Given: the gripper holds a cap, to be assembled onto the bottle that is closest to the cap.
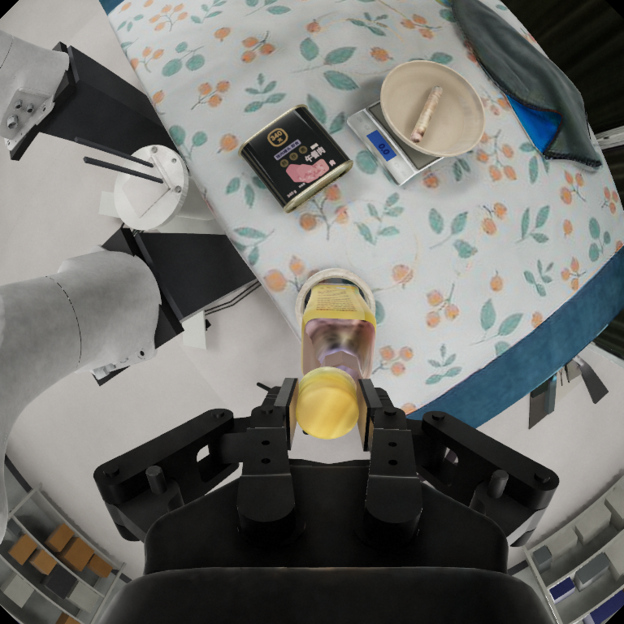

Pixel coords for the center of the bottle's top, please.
(341, 384)
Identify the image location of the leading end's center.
(327, 393)
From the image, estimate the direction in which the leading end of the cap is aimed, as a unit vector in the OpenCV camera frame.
[0.04, -0.25, 0.97]
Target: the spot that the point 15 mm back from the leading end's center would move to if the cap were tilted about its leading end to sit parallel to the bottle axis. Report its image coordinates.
(327, 407)
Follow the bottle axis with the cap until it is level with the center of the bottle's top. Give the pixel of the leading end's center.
(327, 387)
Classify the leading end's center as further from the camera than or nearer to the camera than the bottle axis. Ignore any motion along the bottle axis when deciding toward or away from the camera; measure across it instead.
Further
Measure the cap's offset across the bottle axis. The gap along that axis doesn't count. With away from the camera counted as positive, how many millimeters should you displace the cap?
-1.6 mm
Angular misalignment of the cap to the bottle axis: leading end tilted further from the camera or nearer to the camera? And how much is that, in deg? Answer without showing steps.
1.1° nearer
